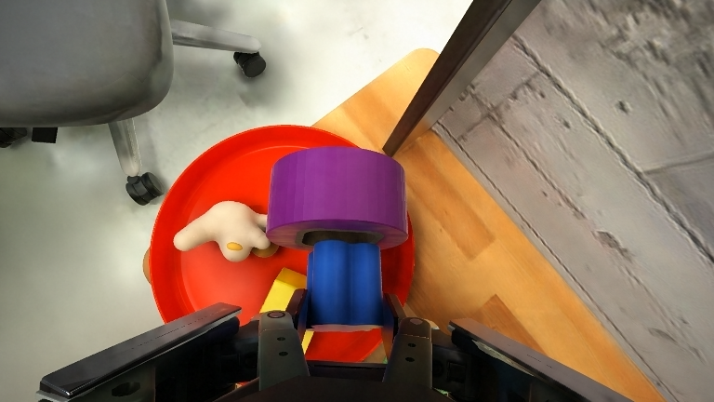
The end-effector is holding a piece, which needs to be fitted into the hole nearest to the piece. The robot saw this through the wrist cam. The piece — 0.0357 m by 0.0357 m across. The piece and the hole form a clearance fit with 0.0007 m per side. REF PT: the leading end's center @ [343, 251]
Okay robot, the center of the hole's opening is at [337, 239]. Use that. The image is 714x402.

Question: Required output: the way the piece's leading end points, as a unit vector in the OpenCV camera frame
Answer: [-0.02, -0.90, 0.44]
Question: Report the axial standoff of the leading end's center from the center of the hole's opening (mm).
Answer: 5 mm
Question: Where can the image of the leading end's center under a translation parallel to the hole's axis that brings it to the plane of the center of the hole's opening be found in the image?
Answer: [343, 242]
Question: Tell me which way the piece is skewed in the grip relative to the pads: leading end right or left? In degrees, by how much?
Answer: left, 3°
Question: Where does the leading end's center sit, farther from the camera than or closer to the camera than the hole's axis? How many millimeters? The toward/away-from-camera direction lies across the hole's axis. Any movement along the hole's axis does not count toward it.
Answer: Unclear from this view: probably between 3 mm farther and 13 mm farther. A closer look or another angle would help.
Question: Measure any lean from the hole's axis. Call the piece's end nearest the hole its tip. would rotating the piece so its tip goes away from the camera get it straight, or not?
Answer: no
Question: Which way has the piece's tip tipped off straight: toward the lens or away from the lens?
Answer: Away from the lens, by 7°.
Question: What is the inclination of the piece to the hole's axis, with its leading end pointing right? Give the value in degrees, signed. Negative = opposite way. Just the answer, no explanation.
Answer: -1
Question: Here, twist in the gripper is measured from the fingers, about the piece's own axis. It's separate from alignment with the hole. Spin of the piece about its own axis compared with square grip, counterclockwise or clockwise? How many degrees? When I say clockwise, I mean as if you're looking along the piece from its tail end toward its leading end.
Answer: clockwise, 15°
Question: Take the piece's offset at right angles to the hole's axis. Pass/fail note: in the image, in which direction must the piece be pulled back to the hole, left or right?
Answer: Left
